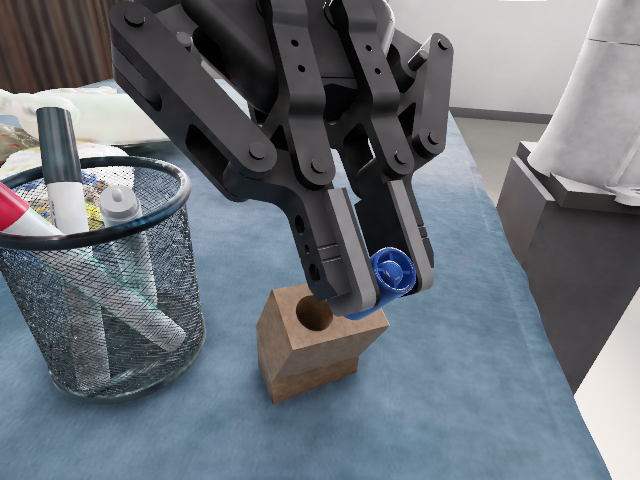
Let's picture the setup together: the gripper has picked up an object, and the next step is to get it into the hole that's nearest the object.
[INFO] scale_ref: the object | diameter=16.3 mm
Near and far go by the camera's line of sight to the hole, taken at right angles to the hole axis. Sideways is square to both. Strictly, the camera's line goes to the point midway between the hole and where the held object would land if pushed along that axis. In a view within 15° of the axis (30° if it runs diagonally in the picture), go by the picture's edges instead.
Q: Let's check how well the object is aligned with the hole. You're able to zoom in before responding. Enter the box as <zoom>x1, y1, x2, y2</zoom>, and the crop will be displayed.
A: <zoom>240, 210, 460, 430</zoom>
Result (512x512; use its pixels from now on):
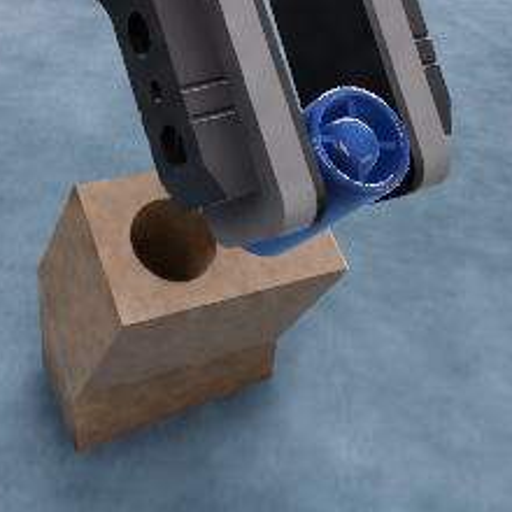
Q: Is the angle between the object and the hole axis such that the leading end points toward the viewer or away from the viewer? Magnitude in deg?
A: Away, 7°
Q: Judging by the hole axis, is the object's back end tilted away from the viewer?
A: No
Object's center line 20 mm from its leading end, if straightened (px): (312, 140)
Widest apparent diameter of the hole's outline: 92 px
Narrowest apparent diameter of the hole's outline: 78 px
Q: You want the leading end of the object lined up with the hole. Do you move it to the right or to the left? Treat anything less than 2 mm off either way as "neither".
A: Left
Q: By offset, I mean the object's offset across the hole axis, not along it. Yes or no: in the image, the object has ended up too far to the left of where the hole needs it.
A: No
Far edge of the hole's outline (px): (196, 208)
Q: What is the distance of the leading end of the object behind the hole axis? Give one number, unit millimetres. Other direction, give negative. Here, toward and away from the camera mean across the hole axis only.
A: -5.7
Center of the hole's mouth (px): (174, 239)
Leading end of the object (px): (260, 207)
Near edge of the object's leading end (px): (234, 244)
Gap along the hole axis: 31.8 mm
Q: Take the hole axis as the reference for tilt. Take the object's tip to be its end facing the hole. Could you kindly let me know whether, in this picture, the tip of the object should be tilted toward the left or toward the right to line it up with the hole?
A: The tip should be tilted toward the right.
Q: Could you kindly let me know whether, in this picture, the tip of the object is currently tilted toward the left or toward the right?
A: The tip is tilted toward the left.
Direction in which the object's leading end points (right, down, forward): [-0.37, 0.42, 0.83]
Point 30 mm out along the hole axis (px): (227, 157)
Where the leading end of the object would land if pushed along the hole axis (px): (198, 289)
